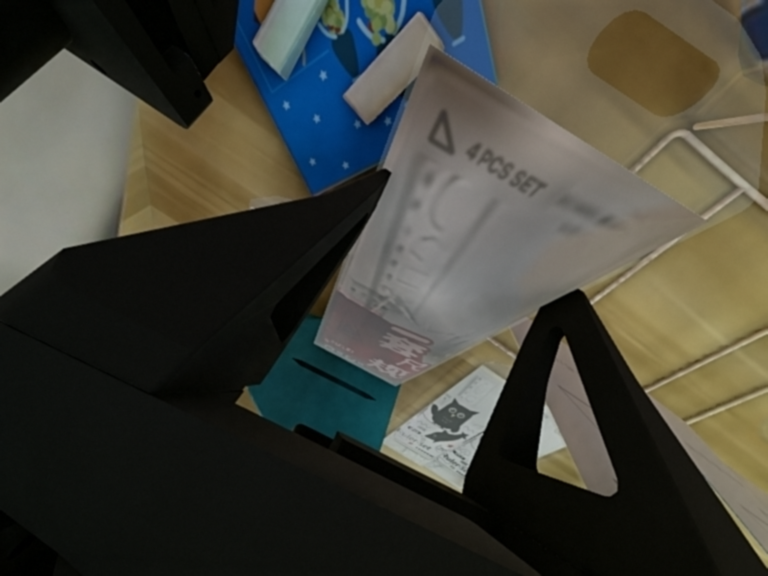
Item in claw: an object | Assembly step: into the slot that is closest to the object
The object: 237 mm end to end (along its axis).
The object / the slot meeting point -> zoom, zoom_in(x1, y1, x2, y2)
zoom_in(230, 0, 700, 470)
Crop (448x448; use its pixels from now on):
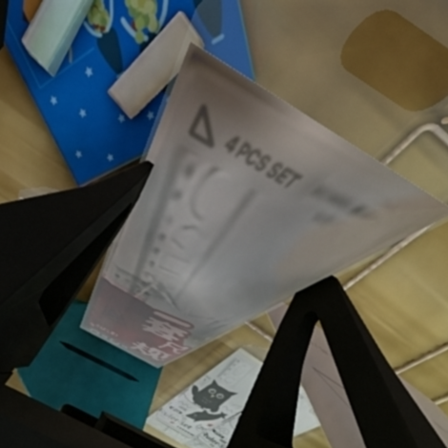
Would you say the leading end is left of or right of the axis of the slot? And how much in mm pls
right, 16 mm
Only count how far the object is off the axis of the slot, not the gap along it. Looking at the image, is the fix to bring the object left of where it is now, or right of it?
The fix is to bring it left.
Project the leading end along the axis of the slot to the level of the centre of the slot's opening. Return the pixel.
(116, 351)
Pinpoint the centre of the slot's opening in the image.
(99, 361)
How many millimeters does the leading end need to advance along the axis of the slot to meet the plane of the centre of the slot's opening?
Hard to tell at this size: probably 0 to 14 mm. A closer look would settle it.
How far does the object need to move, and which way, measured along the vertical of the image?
12 mm toward the bottom
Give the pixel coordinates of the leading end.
(119, 348)
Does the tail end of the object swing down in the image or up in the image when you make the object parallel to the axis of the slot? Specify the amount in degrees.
up, 3°
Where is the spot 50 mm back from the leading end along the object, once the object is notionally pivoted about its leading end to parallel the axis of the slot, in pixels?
(135, 329)
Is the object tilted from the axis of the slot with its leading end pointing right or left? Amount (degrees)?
right, 1°
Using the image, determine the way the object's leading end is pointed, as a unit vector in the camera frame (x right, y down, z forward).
[-0.33, 0.49, 0.81]
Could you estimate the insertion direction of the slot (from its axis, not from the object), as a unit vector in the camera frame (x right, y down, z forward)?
[-0.34, 0.53, 0.77]
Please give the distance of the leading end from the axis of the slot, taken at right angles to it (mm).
20 mm
